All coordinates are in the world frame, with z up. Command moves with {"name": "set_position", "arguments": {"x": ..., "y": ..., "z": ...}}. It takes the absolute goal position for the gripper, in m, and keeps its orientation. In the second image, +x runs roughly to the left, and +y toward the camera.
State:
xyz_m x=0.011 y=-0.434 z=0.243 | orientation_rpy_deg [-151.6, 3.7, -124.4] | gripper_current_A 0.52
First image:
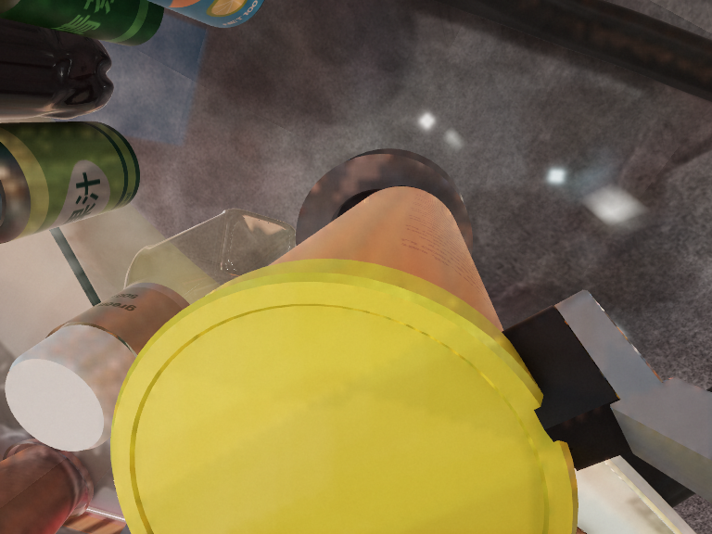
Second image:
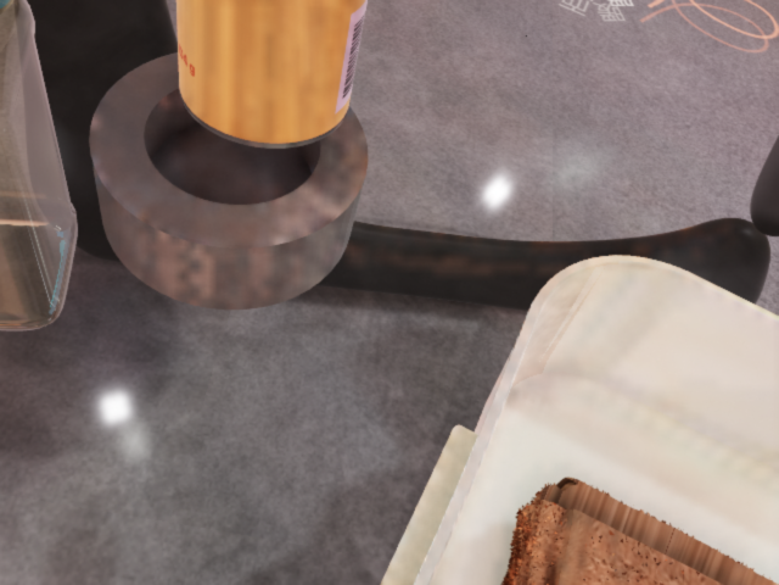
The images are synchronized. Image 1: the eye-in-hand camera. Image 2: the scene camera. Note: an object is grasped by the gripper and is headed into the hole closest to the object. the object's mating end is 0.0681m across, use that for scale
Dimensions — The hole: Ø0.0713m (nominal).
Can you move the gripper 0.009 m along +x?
{"name": "set_position", "arguments": {"x": 0.020, "y": -0.434, "z": 0.243}}
